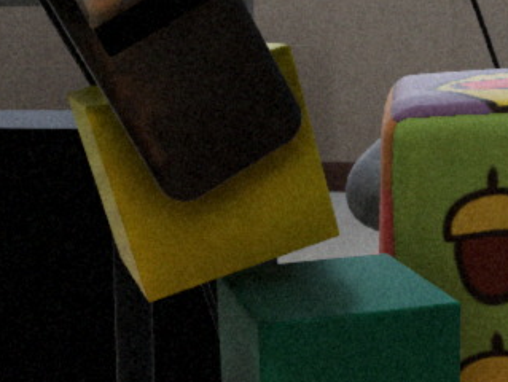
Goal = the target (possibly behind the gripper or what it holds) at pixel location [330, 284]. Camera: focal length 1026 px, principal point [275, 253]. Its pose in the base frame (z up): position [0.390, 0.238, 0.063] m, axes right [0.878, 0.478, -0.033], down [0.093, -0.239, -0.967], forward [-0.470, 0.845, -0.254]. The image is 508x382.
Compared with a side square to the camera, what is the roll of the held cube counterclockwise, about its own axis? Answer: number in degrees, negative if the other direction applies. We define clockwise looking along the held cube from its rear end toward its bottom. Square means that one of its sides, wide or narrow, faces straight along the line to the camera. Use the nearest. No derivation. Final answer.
9
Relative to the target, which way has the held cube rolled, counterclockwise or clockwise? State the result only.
counterclockwise
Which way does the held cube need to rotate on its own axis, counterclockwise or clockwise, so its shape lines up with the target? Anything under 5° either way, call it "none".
none
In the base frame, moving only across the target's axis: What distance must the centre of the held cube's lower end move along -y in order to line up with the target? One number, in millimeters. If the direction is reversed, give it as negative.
0
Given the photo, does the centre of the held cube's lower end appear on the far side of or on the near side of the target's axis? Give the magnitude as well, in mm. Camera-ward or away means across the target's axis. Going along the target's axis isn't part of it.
9 mm to the far side
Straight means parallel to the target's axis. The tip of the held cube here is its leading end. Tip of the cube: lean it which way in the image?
Left
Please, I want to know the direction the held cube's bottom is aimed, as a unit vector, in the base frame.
[0.18, 0.15, -0.97]
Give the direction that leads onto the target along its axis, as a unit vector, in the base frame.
[0.00, 0.00, -1.00]
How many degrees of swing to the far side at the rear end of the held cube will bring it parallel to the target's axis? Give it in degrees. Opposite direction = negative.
2
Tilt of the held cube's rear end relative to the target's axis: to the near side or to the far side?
near side
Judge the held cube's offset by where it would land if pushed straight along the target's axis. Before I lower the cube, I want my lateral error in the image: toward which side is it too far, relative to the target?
The left.
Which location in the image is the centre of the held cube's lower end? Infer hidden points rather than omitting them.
[223, 247]
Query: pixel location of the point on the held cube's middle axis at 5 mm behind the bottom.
[214, 217]
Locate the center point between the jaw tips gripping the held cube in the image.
[209, 154]
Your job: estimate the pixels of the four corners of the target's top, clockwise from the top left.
[214, 268], [387, 251], [463, 302], [258, 325]
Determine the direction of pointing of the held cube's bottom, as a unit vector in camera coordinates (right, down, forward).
[0.26, 0.92, 0.29]
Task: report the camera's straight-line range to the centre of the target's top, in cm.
15.2 cm
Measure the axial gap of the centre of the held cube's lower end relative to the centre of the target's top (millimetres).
4
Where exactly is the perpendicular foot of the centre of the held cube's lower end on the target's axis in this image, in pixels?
[329, 259]
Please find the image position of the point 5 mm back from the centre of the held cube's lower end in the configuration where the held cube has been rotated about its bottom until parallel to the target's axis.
[222, 216]
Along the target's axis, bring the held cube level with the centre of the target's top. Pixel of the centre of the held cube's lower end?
[224, 271]
